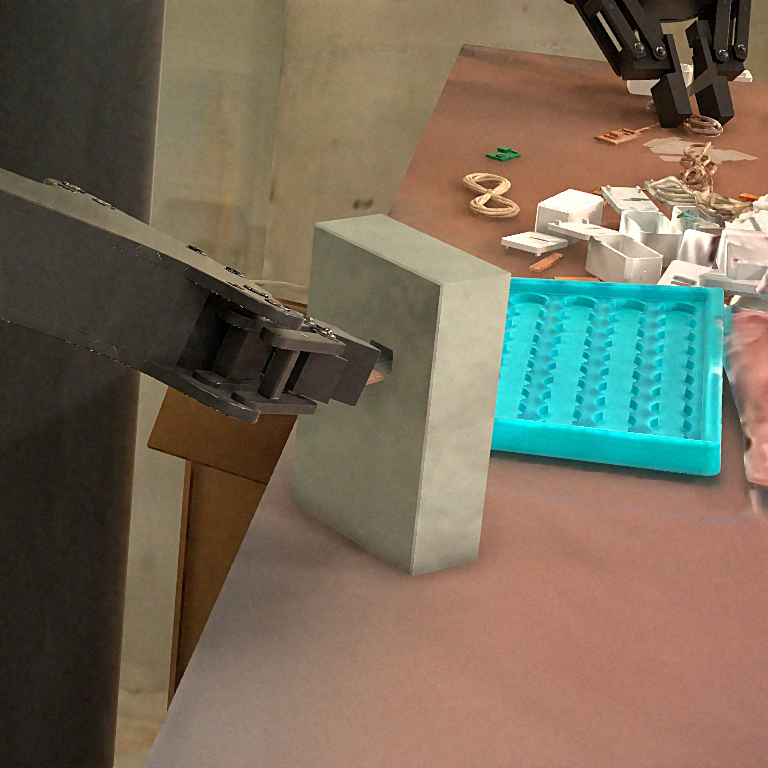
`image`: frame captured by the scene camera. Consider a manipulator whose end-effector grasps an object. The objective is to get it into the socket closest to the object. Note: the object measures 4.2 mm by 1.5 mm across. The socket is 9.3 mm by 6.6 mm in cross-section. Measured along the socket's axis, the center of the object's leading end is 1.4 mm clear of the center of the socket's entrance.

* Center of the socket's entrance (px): (380, 357)
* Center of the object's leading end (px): (378, 374)
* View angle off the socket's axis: 53°
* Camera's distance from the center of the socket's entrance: 62.2 cm
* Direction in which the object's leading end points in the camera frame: [0.79, -0.23, 0.57]
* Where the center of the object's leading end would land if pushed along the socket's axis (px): (383, 373)
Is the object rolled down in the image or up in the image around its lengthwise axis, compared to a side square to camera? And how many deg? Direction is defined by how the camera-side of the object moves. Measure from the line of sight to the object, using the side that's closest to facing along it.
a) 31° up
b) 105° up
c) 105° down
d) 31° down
d
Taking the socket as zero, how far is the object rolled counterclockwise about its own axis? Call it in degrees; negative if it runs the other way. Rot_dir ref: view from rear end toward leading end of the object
-2
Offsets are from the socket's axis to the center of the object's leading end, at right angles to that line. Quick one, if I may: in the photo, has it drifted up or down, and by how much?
Down, 4.1 mm
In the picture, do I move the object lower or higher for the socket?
Move it higher in the picture.
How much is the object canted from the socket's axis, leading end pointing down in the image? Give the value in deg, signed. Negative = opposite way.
-5
